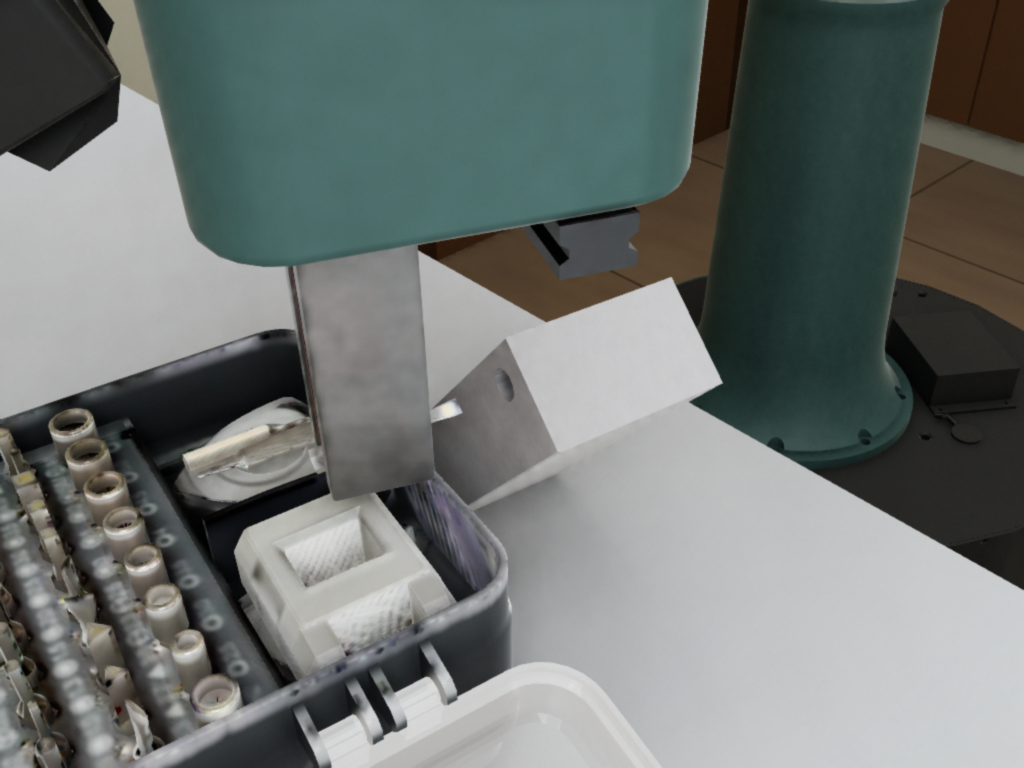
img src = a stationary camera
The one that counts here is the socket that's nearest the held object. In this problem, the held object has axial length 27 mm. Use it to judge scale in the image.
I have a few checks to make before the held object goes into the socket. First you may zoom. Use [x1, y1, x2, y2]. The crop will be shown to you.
[440, 340, 580, 480]
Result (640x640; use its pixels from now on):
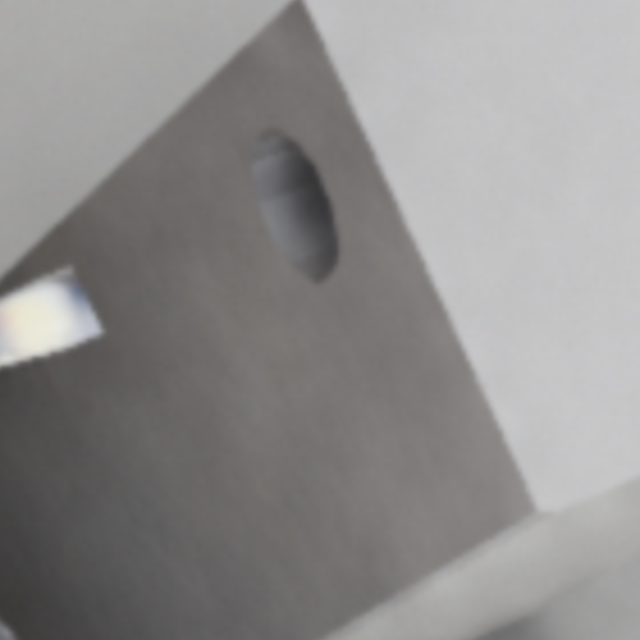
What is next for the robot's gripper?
Swing the held object's back end 19° to the near side, pivoting on its leading end. Shift the held object 2.7 mm to the near side. Then push it straight in.
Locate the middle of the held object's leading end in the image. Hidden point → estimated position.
(86, 300)
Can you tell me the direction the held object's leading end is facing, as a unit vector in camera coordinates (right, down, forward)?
[0.93, -0.36, 0.11]
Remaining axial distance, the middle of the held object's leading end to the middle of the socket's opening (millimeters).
8.5 mm
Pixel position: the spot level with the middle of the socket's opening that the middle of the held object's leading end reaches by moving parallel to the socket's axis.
(272, 227)
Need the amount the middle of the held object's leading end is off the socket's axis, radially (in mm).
2.8
